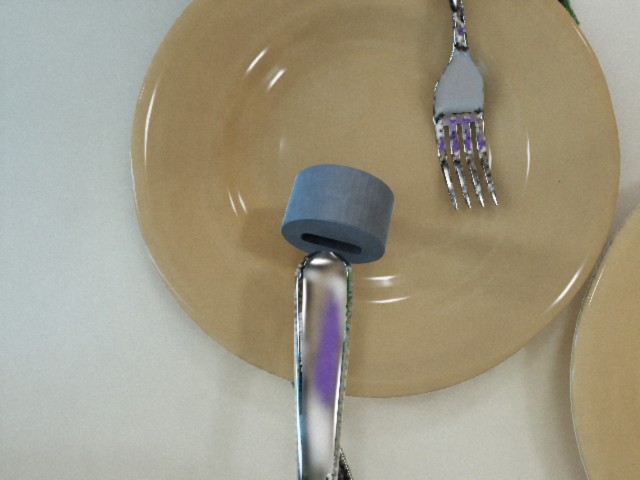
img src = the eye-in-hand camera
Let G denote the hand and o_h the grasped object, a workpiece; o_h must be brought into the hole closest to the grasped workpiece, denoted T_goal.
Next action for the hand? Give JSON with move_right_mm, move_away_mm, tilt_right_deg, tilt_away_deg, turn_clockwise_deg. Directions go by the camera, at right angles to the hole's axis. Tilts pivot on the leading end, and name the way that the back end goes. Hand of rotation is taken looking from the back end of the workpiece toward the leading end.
{"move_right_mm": 1.3, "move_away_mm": 5.9, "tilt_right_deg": -11, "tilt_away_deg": -3, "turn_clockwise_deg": 0}
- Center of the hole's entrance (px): [331, 243]
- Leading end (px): [325, 252]
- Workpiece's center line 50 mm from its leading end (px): [319, 416]
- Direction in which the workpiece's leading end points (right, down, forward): [0.04, -0.95, 0.31]

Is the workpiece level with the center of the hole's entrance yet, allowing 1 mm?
No
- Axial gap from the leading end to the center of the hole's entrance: 6 mm
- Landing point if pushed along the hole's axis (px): [329, 236]
